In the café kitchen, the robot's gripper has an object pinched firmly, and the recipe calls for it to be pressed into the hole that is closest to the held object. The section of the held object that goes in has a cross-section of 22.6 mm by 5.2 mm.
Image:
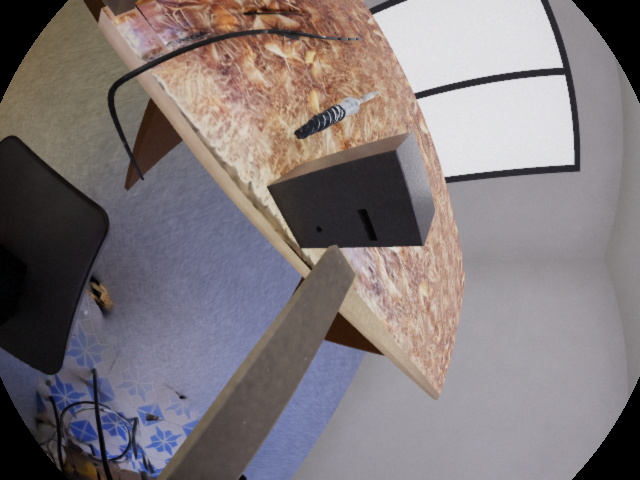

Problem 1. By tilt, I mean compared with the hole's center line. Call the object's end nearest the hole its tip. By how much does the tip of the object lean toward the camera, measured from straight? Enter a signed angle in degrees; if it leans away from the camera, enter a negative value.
-4°
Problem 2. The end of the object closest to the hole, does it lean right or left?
It leans left.
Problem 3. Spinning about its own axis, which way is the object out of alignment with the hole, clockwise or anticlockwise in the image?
It's out anticlockwise.
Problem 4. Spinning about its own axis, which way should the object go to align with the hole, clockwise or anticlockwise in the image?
It should go clockwise.
